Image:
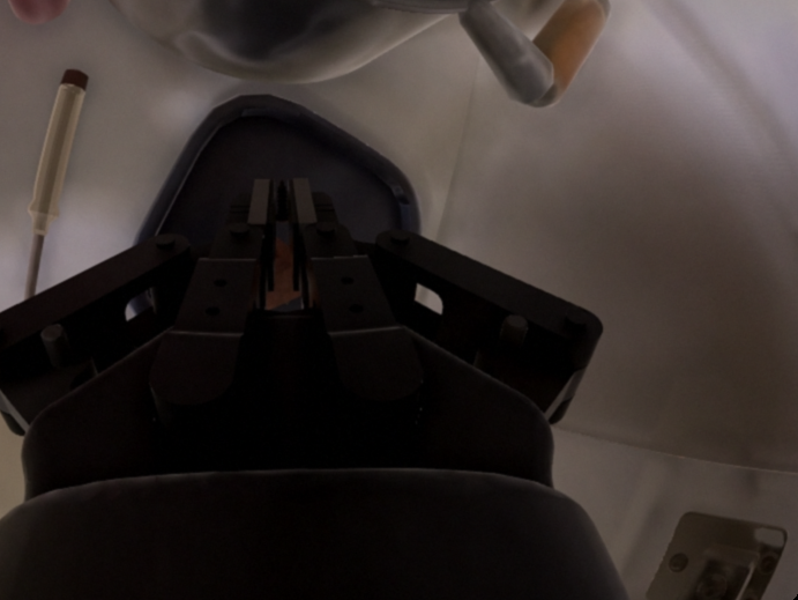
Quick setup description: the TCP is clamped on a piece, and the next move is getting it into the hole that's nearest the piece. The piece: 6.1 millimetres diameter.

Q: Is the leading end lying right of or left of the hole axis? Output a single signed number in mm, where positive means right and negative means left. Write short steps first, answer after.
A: Leading end at [282, 220], hole at [274, 253]
Gap along the axis ≈ 15.7 mm
Pushed straight in, it lands at [282, 257]
Its miss has a component of 8.5 px right
Scale that way ≈ 2.7 px/mm
Offset = 8.5 / 2.7 = 3.1 mm
So: 3.1
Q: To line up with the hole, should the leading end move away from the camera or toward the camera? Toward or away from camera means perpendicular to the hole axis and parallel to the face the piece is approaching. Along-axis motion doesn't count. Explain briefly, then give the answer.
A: Leading end at [282, 220], hole at [274, 253]
Gap along the axis ≈ 15.7 mm
Pushed straight in, it lands at [282, 257]
Its miss has a component of 4.2 px toward the camera
Scale that way ≈ 1.56 px/mm
Offset = 4.2 / 1.56 = 2.7 mm
So: away
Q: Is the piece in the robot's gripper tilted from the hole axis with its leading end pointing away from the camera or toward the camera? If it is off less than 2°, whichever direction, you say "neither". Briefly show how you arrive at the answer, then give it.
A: If it were straight, the piece would be seen about 59° from end-on
It's seen about 74° from end-on
Its rear end leans 74 - 59 = 15° away from the camera, so its leading end points toward the camera
So: toward
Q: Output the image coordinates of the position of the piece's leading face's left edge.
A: [273, 220]
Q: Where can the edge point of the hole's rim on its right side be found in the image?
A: [283, 252]
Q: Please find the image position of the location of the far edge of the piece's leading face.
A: [282, 218]
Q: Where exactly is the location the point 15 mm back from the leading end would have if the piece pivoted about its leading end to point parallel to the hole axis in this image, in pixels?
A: [282, 182]
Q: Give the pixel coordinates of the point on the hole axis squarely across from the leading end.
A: [273, 216]
